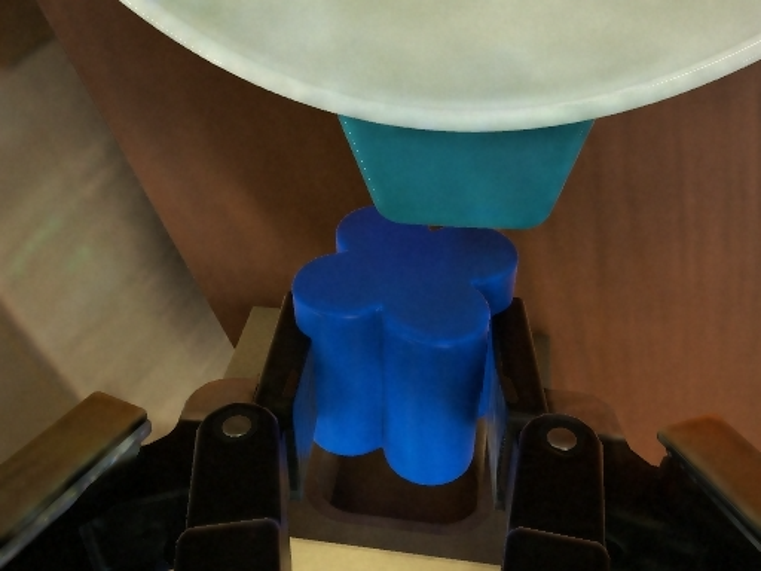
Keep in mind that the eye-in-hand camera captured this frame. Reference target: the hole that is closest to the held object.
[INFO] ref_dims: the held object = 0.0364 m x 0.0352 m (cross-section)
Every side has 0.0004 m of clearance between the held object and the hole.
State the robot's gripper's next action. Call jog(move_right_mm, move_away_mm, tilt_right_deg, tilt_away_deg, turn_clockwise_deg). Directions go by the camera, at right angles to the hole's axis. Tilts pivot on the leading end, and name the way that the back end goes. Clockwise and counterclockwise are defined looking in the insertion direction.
jog(0.2, -0.4, 0, 0, -15)
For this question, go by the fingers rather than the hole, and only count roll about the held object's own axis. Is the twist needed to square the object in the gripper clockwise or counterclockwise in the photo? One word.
counterclockwise
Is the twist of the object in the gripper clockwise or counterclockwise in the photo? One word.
clockwise
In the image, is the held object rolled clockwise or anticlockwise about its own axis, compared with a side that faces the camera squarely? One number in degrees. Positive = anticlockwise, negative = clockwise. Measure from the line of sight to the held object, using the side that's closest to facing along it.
-21
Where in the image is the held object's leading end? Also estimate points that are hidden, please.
(404, 407)
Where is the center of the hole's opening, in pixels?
(404, 449)
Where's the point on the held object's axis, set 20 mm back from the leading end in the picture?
(406, 342)
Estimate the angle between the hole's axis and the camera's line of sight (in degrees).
37
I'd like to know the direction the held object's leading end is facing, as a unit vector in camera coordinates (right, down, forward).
[0.01, 0.76, 0.65]
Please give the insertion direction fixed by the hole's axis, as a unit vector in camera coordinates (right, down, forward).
[0.01, 0.76, 0.65]
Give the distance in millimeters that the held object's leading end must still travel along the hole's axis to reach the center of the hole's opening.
14.7 mm
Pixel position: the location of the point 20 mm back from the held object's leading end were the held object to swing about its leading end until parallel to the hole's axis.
(406, 342)
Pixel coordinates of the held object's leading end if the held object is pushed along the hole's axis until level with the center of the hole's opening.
(403, 448)
